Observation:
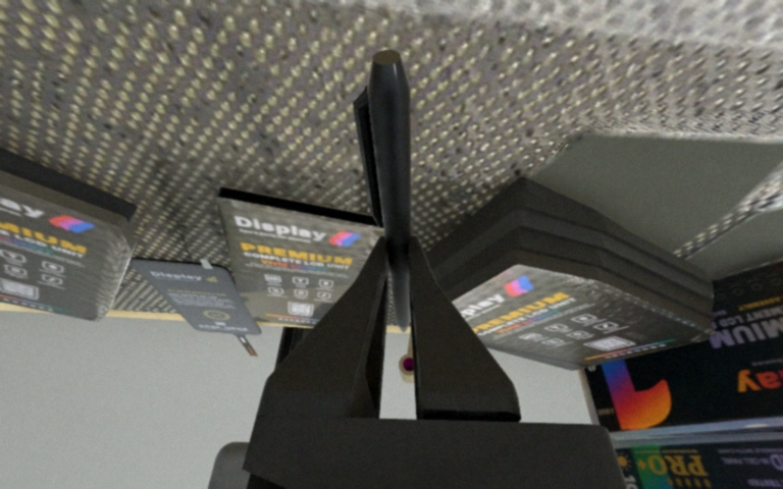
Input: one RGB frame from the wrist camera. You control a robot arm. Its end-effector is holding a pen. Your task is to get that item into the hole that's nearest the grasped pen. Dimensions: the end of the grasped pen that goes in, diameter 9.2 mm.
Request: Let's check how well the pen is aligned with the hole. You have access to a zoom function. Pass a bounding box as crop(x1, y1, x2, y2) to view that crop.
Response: crop(340, 280, 450, 390)
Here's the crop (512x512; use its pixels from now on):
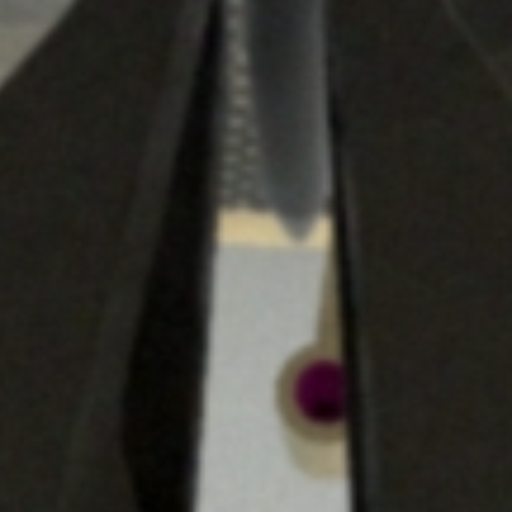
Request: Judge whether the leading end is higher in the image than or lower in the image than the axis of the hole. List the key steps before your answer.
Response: Leading end at (299, 239), hole at (325, 392)
Gap along the axis ≈ 87.9 mm
Pushed straight in, it lands at (315, 405)
Its miss has a component of 13.6 px toward the bottom of the picture
Scale that way ≈ 5.59 px/mm
Offset = 13.6 / 5.59 = 2.4 mm
Final answer: Lower
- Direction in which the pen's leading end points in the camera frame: [0.05, 0.54, 0.84]
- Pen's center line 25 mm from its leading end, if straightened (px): (292, 169)
